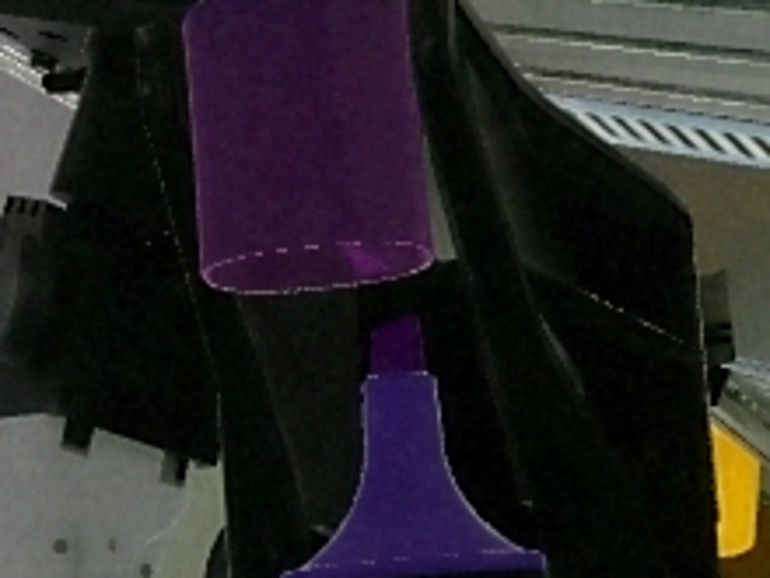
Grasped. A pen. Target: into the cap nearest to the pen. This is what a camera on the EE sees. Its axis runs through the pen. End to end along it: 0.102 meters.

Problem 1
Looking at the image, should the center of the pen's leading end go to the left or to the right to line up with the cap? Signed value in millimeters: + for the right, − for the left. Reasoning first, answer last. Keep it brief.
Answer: Leading end at [395, 316], cap at [318, 268]
Gap along the axis ≈ 11.0 mm
Pushed straight in, it lands at [386, 211]
Its miss has a component of 72.1 px to the right
Scale that way ≈ 9.12 px/mm
Offset = 72.1 / 9.12 = 7.9 mm
=> -7.9
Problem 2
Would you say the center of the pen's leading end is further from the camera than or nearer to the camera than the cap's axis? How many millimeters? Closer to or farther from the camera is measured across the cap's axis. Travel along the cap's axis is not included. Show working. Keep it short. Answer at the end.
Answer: Leading end at [395, 316], cap at [318, 268]
Gap along the axis ≈ 11.0 mm
Pushed straight in, it lands at [386, 211]
Its miss has a component of 51.5 px nearer to the camera
Scale that way ≈ 3.0 px/mm
Offset = 51.5 / 3.0 = 17.2 mm
=> 17.2 mm nearer
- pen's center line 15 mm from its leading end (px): [406, 460]
